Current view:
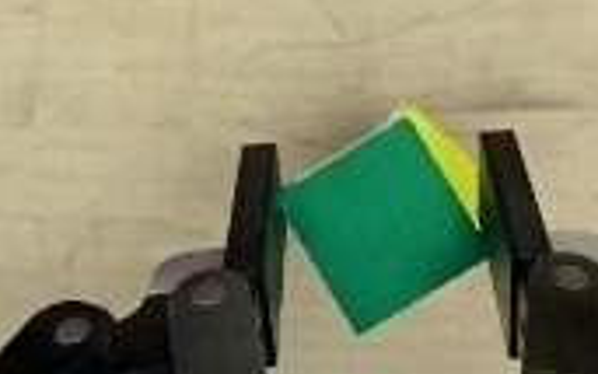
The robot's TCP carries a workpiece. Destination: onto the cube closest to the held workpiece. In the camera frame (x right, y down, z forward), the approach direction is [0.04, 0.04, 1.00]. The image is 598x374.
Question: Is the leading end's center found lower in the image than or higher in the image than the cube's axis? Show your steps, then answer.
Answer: Leading end at (381,206), cube at (417,192)
Gap along the axis ≈ 12.7 mm
Pushed straight on, it lands at (379,199)
Its miss has a component of 7.1 px down in the image
Scale that way ≈ 4.36 px/mm
Offset = 7.1 / 4.36 = 1.6 mm
Answer: lower
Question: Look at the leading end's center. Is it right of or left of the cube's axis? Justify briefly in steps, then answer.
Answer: Leading end at (381,206), cube at (417,192)
Gap along the axis ≈ 12.7 mm
Pushed straight on, it lands at (379,199)
Its miss has a component of 37.5 px left
Scale that way ≈ 4.35 px/mm
Offset = 37.5 / 4.35 = 8.6 mm
Answer: left
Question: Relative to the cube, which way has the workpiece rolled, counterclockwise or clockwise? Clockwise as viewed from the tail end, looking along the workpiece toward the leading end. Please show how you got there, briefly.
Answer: Across its leading end, its midline runs from (323,241) to (438,171)
Matched to the cube, that would run from (335,255) to (426,157)
So it's rolled about 16° clockwise
Answer: clockwise
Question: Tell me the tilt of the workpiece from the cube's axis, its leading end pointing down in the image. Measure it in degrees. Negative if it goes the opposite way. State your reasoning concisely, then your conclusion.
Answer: Leading end at (381,206)
20 mm back along its center line: (382,219)
If it were straight, that would be at (383,219)
The difference has a component of 0.2 px down in the image
At about 5.23 px/mm, that's 0.2 / 5.23 = 0.0 mm
Its tail end leans asin(0.0 / 20) = 0° that way
Answer: 0
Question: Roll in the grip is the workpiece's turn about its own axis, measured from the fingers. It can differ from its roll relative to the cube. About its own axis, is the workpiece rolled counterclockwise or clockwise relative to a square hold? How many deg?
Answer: counterclockwise, 28 degrees
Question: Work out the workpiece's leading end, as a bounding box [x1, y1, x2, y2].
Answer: [288, 112, 474, 300]
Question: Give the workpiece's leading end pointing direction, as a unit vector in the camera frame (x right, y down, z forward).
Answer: [0.04, 0.04, 1.00]
